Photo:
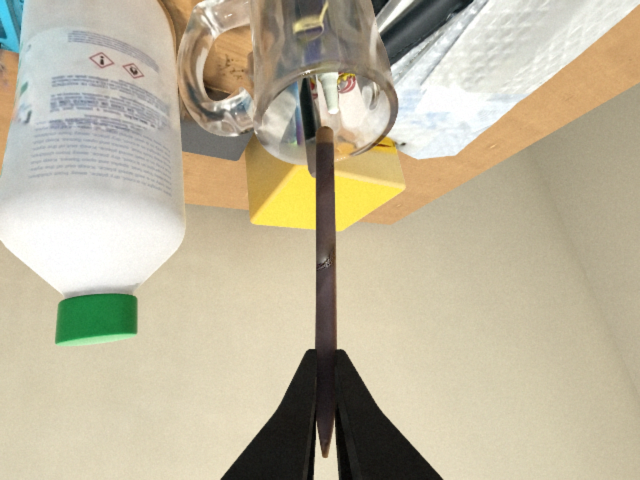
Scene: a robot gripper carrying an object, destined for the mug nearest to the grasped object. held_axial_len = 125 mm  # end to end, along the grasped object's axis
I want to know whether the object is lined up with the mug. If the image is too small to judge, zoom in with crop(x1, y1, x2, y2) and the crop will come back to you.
crop(150, 0, 440, 290)
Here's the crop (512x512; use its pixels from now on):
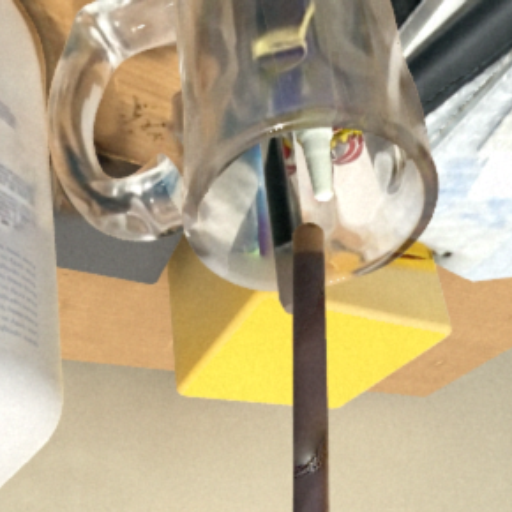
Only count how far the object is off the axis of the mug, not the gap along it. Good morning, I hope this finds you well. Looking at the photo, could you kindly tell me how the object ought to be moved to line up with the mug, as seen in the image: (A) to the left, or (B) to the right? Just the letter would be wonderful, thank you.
B
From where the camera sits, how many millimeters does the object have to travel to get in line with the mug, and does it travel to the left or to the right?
1 mm, to the right
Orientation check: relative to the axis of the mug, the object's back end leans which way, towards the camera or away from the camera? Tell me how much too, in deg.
1.1° towards
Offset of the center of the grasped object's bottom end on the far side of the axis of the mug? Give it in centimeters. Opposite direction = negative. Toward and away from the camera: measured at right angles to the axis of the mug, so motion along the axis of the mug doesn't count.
-1.5
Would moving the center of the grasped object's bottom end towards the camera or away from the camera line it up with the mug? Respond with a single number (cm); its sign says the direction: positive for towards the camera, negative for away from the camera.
-1.5
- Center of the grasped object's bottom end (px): [308, 229]
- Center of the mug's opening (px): [312, 223]
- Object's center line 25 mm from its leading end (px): [308, 316]
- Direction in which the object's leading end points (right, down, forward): [0.00, -0.94, 0.33]
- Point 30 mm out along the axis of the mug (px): [329, 314]
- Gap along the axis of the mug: 1.3 cm
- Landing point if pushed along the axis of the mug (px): [301, 187]
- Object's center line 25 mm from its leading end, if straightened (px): [323, 315]
